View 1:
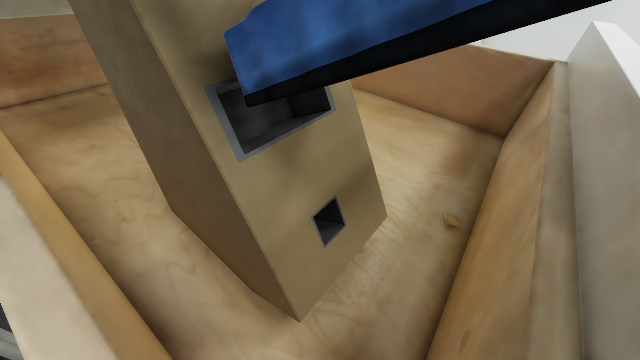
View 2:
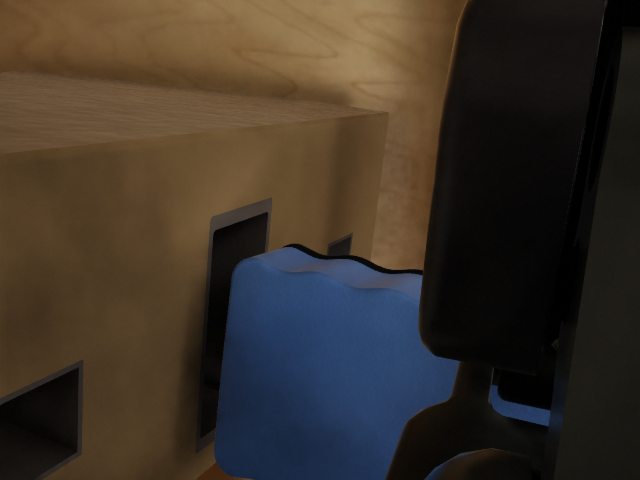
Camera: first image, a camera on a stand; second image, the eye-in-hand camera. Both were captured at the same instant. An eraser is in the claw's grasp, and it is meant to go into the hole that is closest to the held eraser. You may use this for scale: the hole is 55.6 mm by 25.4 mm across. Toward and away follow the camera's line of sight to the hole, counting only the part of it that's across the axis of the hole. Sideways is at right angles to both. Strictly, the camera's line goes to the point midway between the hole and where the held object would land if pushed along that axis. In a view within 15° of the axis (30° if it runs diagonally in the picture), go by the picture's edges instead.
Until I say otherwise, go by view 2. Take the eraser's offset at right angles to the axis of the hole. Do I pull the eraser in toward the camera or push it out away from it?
Push it out away from the camera, 10.6 mm.
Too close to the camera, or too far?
Too close.
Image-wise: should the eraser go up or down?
Up
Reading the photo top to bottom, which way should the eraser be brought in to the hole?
Toward the top
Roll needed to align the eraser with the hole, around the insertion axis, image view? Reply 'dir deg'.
ccw 5
